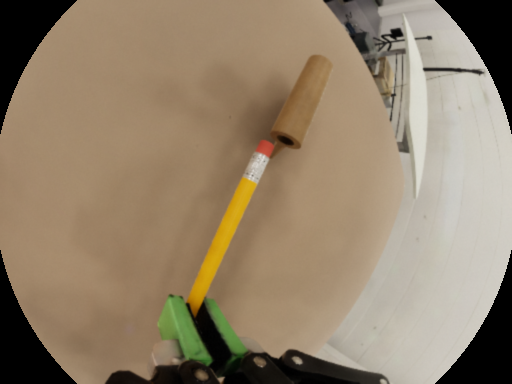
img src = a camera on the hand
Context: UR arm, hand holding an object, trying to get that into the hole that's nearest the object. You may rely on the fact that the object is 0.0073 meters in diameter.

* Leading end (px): (267, 143)
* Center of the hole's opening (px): (285, 140)
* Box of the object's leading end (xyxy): [260, 139, 274, 147]
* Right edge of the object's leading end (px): (274, 146)
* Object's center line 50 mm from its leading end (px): (218, 247)
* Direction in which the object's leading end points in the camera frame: [0.42, -0.90, 0.06]
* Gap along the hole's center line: 6.3 mm
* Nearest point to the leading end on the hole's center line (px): (280, 152)
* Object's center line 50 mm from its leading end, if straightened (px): (218, 246)
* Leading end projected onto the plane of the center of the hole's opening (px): (273, 131)
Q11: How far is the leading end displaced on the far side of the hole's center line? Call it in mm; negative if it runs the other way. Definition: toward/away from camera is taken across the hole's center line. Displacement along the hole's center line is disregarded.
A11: -3.6
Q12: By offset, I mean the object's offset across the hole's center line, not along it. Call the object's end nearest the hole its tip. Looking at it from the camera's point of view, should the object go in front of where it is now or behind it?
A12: behind
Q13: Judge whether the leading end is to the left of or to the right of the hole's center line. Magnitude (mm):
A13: Left, 6.7 mm
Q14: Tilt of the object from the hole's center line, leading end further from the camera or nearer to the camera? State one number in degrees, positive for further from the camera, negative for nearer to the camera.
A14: 0.5
